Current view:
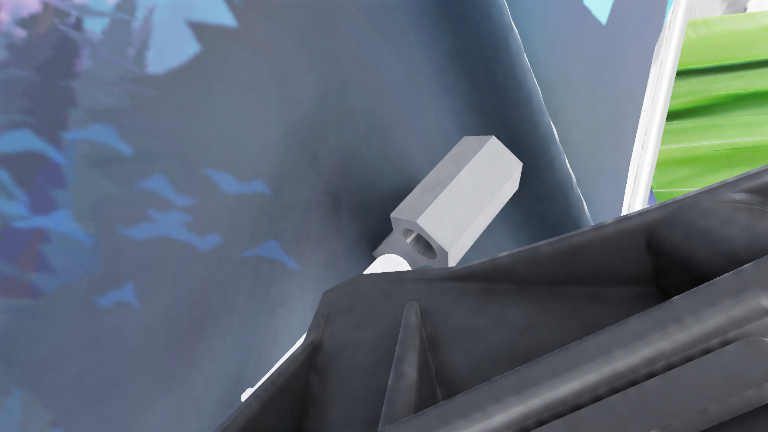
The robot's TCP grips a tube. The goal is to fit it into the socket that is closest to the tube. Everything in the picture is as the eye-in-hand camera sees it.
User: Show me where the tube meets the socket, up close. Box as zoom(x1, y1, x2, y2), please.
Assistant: zoom(360, 200, 460, 300)
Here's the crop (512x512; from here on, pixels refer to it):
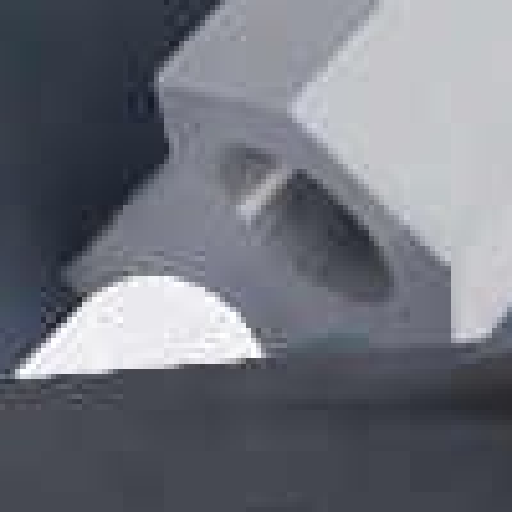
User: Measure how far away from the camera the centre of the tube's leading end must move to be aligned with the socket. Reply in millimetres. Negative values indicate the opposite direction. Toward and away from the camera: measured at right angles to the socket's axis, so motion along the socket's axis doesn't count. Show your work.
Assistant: Leading end at [215, 324], socket at [304, 226]
Gap along the axis ≈ 8.5 mm
Pushed straight in, it lands at [307, 220]
Its miss has a component of 6.5 px toward the camera
Scale that way ≈ 6.15 px/mm
Offset = 6.5 / 6.15 = 1.1 mm
Final answer: 1.1
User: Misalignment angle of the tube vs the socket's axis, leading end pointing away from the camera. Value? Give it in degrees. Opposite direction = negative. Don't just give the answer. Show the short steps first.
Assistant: If it were straight, the tube would be seen about 72° from end-on
It's seen about 58° from end-on
Its rear end leans 72 - 58 = 14° toward the camera, so its leading end points away from the camera
Final answer: 14
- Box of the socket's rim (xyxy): [217, 146, 393, 304]
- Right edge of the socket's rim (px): [388, 300]
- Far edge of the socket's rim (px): [278, 254]
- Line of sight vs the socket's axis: 69°
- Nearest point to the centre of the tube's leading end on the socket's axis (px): [213, 329]
